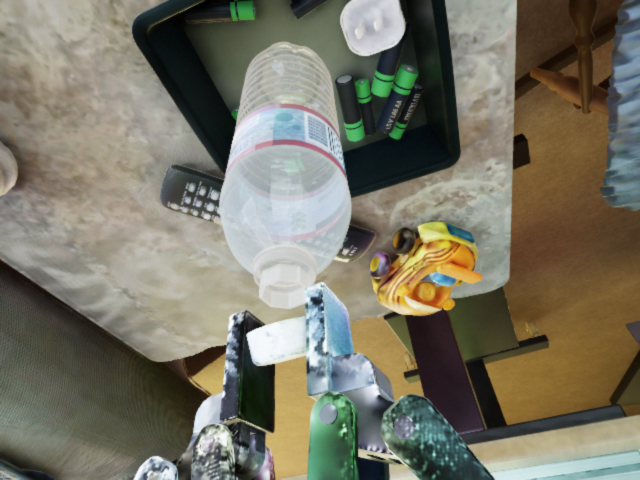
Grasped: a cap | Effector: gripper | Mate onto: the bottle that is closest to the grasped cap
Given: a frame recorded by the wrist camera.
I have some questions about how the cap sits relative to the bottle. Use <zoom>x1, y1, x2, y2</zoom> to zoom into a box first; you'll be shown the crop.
<zoom>200, 170, 430, 400</zoom>
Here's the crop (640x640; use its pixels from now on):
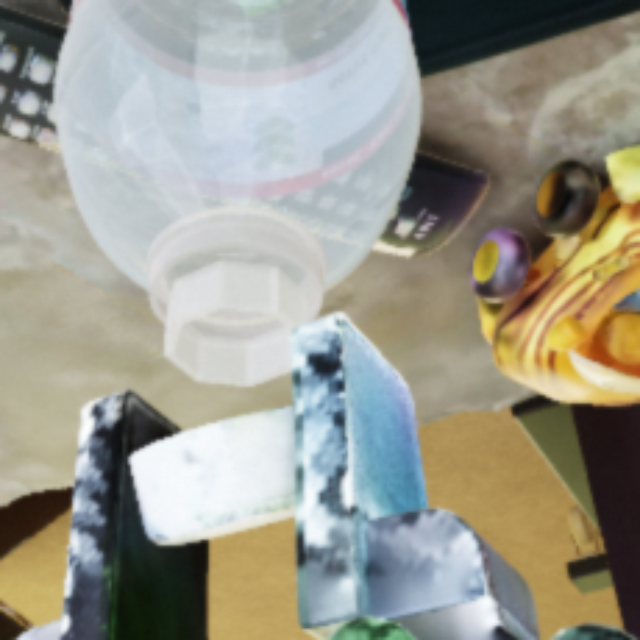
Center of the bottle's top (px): [235, 346]
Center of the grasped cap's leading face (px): [236, 432]
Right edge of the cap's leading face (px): [340, 406]
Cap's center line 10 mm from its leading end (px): [254, 513]
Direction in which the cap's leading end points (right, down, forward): [-0.25, -0.92, 0.31]
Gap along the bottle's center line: 23 mm
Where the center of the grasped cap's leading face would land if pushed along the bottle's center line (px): [239, 289]
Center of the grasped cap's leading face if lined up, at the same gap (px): [233, 485]

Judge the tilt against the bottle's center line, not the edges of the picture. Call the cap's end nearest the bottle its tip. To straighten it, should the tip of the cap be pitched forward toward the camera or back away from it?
The tip should be pitched back away from the camera.

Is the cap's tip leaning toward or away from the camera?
It's leaning toward the camera.

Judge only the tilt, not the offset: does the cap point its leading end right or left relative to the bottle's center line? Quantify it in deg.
Left, 14°

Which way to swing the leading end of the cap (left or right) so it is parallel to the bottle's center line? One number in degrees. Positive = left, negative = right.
-14

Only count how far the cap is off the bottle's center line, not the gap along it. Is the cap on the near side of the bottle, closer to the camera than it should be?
Yes

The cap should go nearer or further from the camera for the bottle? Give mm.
Further, 13 mm.
